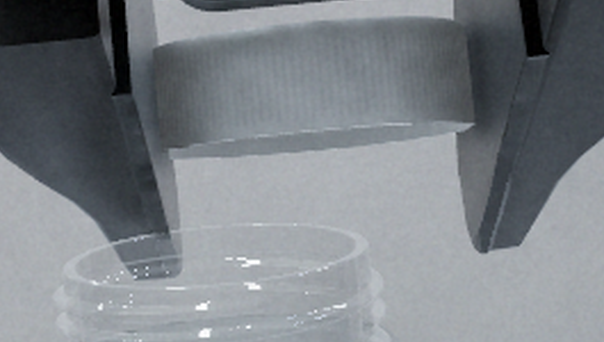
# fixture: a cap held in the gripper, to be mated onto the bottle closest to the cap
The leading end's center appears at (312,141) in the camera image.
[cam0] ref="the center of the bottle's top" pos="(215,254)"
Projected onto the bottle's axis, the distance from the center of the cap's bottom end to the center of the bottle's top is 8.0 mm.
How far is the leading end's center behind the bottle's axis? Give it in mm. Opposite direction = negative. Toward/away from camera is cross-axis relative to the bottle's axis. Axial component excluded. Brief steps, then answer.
Leading end at (312,141), bottle at (215,254)
Gap along the axis ≈ 8.0 mm
Pushed straight on, it lands at (318,207)
Its miss has a component of 37.8 px away from the viewer
Scale that way ≈ 1.66 px/mm
Offset = 37.8 / 1.66 = 22.8 mm
Answer: 22.8

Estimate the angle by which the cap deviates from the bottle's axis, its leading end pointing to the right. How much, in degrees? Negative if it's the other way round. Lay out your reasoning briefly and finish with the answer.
Leading end at (312,141)
10 mm back along its center line: (305,58)
If it were straight, that would be at (306,58)
The difference has a component of 0.6 px to the left
At about 8.44 px/mm, that's 0.6 / 8.44 = 0.1 mm
Its rear end leans asin(0.1 / 10) = 1° that way, so its leading end points to the right
Answer: 1

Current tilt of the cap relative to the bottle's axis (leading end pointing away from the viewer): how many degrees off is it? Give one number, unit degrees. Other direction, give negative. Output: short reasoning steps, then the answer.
If it were straight, the cap would be seen about 80° from end-on
It's seen about 94° from end-on
Its rear end leans 94 - 80 = 14° away from the viewer, so its leading end points toward the viewer
Answer: -14
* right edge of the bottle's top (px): (370,241)
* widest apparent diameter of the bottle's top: 311 px
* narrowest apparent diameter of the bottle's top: 62 px
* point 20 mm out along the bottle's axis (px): (199,79)
